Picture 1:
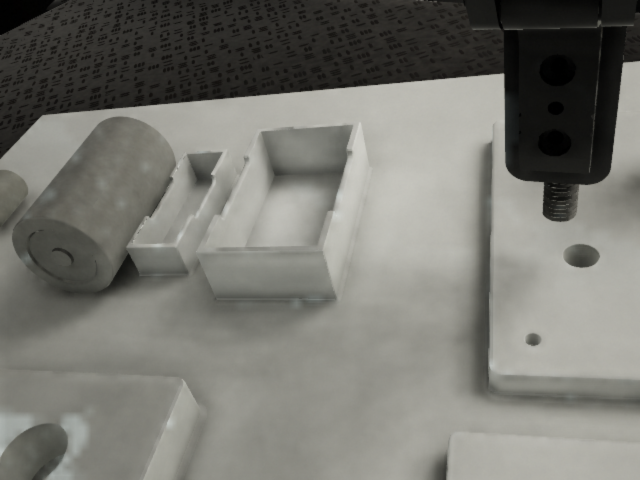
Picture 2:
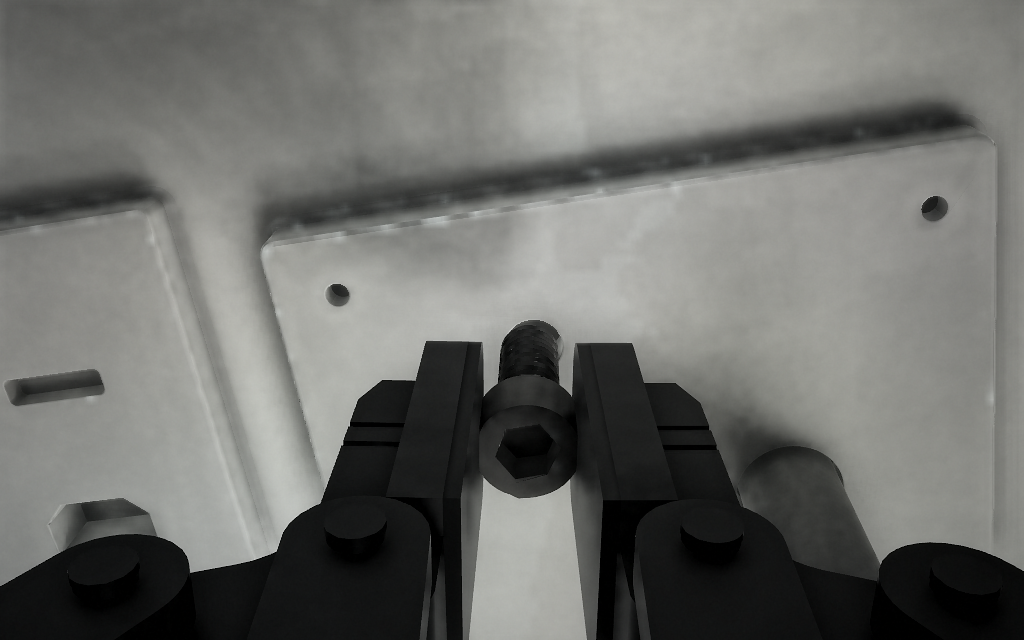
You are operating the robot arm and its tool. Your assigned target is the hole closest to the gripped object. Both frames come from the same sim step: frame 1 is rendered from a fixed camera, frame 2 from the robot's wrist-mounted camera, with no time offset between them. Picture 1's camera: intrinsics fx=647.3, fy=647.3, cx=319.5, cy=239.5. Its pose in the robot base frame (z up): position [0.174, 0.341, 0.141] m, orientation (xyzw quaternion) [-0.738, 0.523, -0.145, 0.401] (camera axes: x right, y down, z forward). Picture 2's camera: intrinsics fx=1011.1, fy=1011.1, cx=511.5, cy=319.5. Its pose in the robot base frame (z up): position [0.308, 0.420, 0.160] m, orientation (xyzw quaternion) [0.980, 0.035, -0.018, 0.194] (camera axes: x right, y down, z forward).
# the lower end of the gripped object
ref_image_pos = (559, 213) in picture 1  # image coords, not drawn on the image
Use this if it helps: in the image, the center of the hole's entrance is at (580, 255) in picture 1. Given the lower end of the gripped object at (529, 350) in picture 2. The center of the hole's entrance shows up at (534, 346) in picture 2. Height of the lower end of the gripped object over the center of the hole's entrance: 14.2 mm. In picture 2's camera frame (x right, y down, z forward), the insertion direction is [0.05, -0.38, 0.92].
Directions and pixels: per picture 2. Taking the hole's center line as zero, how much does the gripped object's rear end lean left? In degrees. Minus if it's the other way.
-1

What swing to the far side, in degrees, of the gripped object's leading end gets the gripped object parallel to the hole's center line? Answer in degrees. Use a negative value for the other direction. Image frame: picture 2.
1

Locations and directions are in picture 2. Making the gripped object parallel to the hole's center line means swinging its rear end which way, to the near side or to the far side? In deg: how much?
Near side, 1 degree

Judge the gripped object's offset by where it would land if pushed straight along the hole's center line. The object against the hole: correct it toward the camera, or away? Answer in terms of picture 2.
away

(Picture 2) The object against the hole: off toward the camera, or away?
toward the camera
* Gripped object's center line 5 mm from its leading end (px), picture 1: (560, 197)
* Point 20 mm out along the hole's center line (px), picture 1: (585, 196)
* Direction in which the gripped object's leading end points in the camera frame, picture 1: [0.18, 0.76, 0.63]
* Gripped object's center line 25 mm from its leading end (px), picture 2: (527, 438)
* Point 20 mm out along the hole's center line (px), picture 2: (529, 404)
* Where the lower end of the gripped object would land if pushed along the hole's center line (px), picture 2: (532, 313)
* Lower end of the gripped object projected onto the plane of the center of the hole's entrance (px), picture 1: (558, 254)
